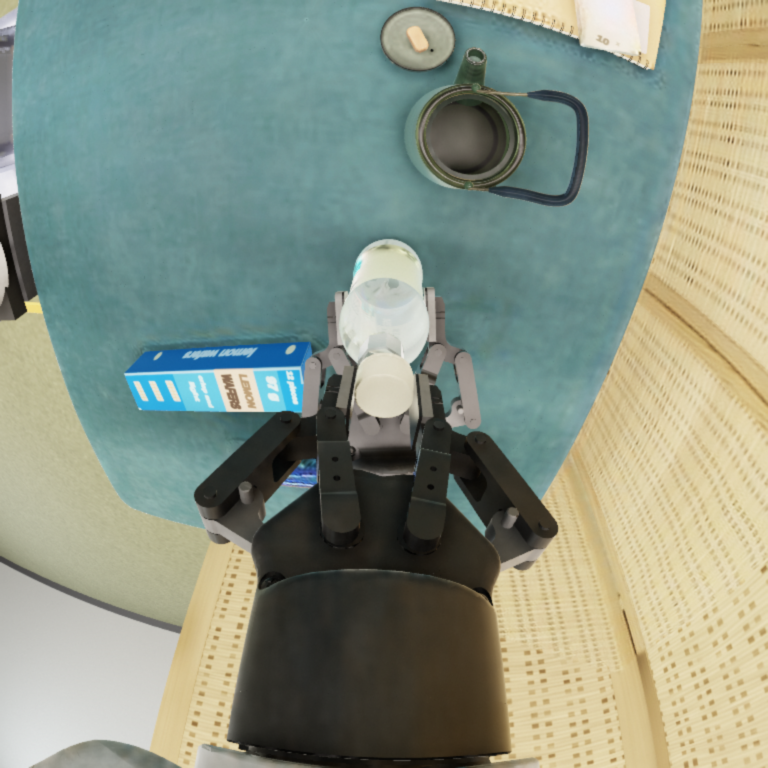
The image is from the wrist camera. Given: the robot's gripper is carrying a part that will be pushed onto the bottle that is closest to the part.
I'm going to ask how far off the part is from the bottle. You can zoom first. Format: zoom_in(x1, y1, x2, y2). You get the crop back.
zoom_in(330, 330, 430, 430)
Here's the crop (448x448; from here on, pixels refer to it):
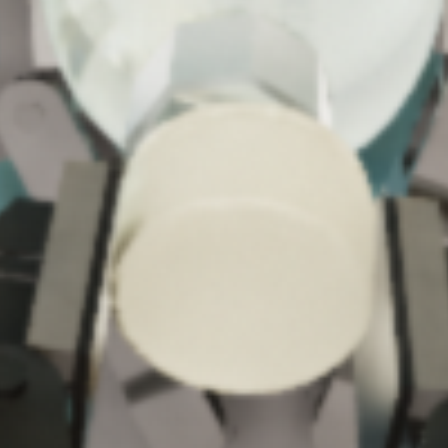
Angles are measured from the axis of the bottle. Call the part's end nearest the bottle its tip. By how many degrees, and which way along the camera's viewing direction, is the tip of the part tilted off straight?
5° toward the camera
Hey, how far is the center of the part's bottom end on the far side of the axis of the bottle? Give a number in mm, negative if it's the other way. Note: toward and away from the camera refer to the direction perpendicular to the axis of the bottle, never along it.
3.5
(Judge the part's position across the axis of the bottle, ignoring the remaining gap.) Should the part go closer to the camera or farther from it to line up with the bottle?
Closer
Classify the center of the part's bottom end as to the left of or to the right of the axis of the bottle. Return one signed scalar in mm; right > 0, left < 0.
2.5
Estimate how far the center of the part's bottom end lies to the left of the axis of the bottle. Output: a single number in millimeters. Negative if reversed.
-2.5
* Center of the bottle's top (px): [228, 162]
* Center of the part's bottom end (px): [246, 199]
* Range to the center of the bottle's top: 21.7 cm
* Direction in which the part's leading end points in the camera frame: [0.04, -0.65, 0.76]
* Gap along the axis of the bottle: 2.6 mm
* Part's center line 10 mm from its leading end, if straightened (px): [243, 247]
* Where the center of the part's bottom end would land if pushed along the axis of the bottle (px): [247, 188]
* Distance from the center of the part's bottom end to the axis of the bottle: 4.3 mm
